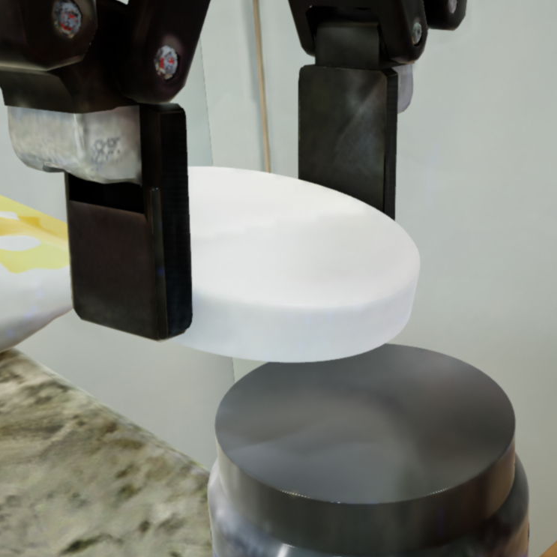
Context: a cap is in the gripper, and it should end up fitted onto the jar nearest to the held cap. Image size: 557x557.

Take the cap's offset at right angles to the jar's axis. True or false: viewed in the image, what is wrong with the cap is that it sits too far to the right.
False
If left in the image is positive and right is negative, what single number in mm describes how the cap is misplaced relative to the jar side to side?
+21 mm
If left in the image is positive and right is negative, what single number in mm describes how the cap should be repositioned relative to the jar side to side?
-21 mm
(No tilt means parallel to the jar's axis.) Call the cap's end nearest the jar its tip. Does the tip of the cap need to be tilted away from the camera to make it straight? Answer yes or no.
no
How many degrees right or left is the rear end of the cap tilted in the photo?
12.8° right.
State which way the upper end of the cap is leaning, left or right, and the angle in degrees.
Right, 12.8 degrees
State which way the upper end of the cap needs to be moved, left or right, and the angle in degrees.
Left, 12.8 degrees
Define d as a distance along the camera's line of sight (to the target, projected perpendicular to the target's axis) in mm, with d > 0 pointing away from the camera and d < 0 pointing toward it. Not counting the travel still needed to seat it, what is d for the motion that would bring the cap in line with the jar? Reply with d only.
-15
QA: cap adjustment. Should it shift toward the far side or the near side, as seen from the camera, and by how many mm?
Near side, 15 mm
